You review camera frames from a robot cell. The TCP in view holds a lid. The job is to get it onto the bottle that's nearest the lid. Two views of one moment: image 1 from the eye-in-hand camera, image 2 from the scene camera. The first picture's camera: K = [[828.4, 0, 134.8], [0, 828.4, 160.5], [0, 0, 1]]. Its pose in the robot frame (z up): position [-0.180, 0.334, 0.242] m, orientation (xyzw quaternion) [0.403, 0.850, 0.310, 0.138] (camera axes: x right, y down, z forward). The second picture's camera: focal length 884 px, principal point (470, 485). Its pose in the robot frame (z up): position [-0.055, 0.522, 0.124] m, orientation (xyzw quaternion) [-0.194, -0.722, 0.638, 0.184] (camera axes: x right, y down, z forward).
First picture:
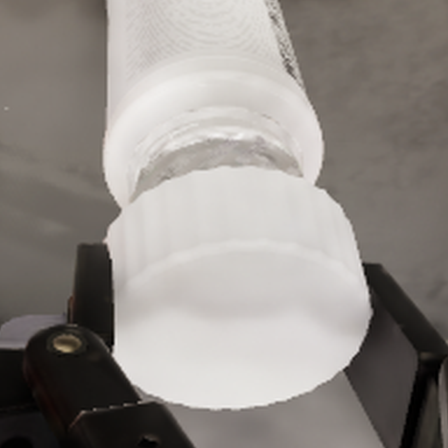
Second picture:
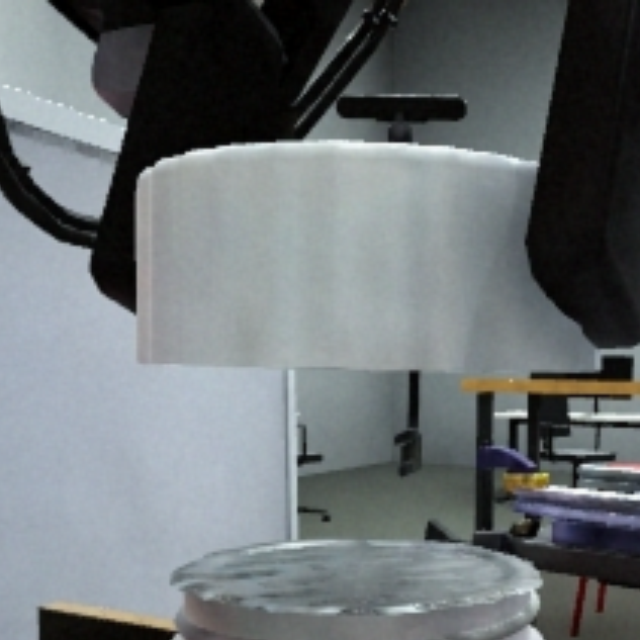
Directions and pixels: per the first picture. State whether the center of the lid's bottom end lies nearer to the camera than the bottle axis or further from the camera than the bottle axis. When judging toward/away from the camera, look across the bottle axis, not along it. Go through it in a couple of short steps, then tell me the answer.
The first picture: leading end at (226, 259), bottle at (218, 204)
The second picture: leading end at (374, 366), bottle at (361, 563)
Let g be the gap along the axis, d the offset away from the first picture's camera, and s the offset to the right in the first picture
s ≈ -0.1 mm
In the first picture it looks 11.3 mm out along the axis: 0.68 g + 0.73 d = 11.3
In the second picture it looks 22.6 mm out along the axis: 0.98 g - 0.2 d - 0.06 s = 22.6
Solving: g = 22.0 mm, d = -5.0 mm
=> Nearer

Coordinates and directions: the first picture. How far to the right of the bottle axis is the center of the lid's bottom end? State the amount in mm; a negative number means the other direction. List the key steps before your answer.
Leading end at (226, 259), bottle at (218, 204)
Gap along the axis ≈ 22.0 mm
Pushed straight on, it lands at (216, 187)
Its miss has a component of 0.4 px to the left
Scale that way ≈ 4.45 px/mm
Offset = 0.4 / 4.45 = 0.1 mm
=> -0.1

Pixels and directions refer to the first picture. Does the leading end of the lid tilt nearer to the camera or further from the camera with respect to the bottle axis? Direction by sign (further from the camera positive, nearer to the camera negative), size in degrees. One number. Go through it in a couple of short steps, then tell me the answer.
If it were straight, the lid would be seen about 47° from end-on
It's seen about 48° from end-on
Its back end leans 48 - 47 = 1° further from the camera, so its leading end points nearer to the camera
=> -1
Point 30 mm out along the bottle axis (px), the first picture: (232, 306)
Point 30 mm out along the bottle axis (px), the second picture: (363, 291)
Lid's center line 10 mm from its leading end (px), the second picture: (375, 277)
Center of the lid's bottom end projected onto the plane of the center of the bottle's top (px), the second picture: (373, 555)

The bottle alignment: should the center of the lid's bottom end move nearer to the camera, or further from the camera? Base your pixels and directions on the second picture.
Nearer

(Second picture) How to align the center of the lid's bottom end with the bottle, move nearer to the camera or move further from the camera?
Nearer
